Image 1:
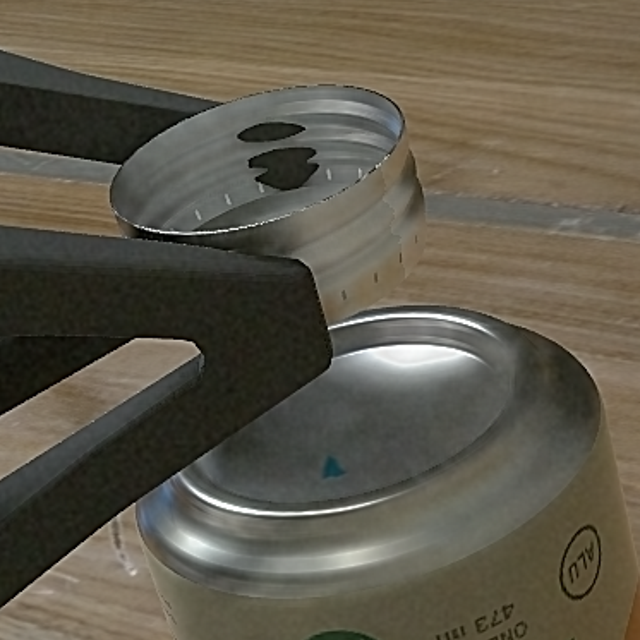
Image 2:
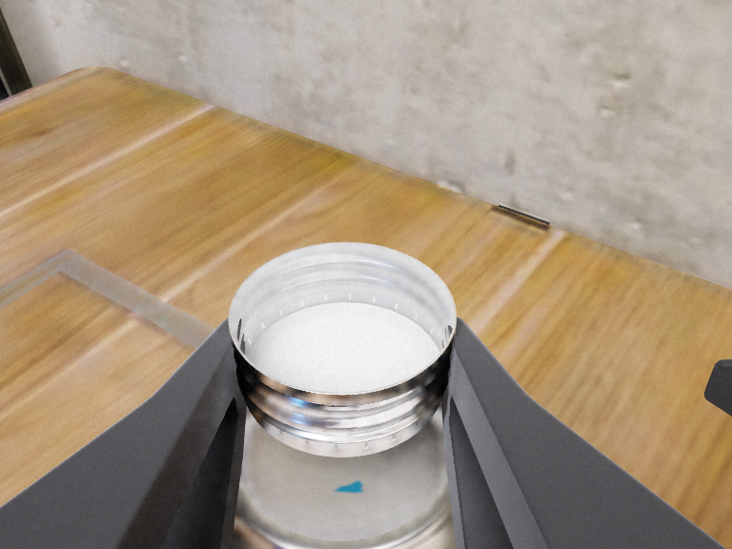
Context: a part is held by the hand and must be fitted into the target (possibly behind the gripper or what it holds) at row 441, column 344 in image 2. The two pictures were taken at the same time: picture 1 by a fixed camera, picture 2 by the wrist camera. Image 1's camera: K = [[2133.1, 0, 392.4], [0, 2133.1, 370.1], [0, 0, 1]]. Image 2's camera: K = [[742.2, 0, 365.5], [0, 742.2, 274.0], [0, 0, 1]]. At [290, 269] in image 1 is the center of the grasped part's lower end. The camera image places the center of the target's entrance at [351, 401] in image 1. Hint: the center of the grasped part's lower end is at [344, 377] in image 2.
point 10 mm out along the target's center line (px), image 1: [333, 339]
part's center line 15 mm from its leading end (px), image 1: [260, 169]
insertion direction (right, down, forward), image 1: [0.23, 0.84, 0.49]
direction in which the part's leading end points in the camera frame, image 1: [0.23, 0.83, 0.51]
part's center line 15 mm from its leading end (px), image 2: [343, 317]
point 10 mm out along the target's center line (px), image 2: [342, 408]
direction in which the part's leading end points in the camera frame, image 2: [0.00, 0.78, 0.63]
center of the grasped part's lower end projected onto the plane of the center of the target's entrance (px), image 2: [348, 451]
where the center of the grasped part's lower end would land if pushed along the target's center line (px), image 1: [331, 408]
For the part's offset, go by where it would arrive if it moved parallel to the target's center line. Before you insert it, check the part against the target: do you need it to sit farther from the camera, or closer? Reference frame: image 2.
Farther
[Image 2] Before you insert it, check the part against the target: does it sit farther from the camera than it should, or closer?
Closer
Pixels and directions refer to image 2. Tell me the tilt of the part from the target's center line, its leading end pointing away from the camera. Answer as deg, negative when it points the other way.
0
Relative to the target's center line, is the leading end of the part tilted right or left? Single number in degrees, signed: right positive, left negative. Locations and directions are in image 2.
-1
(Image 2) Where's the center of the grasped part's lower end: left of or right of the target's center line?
right
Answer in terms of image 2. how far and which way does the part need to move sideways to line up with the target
0.6 mm left
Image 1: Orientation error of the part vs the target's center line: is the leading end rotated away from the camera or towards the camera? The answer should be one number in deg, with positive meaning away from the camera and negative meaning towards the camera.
+1
